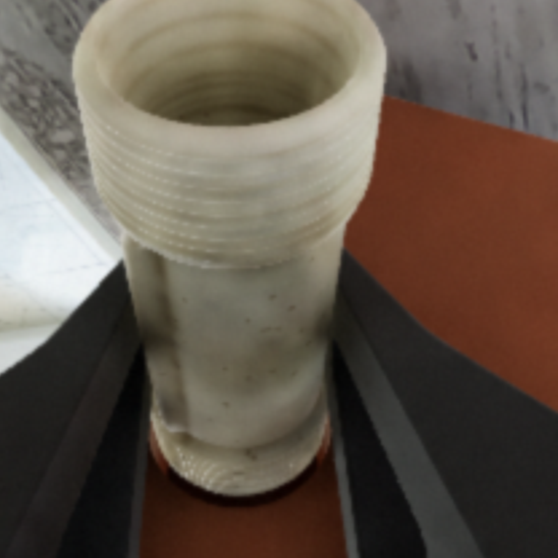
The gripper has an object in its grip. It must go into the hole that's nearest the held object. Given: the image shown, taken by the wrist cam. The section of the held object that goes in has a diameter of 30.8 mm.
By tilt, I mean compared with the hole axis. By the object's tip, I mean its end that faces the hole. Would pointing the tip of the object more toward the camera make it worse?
Yes
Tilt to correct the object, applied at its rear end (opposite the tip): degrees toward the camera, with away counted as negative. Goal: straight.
3°
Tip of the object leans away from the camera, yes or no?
No
